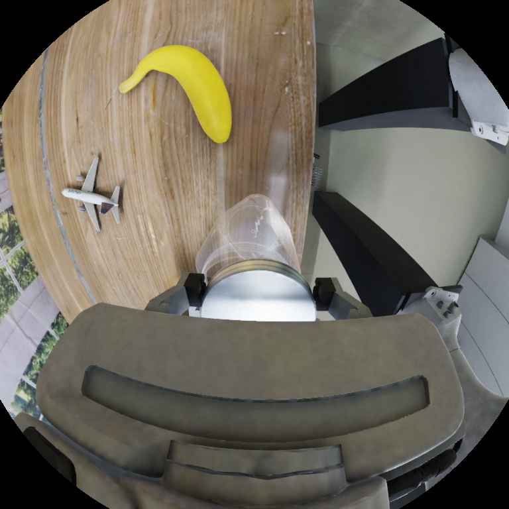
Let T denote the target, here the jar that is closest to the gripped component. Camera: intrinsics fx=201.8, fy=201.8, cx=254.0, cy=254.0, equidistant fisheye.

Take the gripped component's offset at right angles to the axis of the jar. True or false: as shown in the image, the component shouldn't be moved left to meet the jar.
False
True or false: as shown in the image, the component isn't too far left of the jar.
True
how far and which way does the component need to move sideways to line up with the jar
11.1 mm left
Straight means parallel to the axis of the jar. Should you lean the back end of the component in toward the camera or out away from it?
away
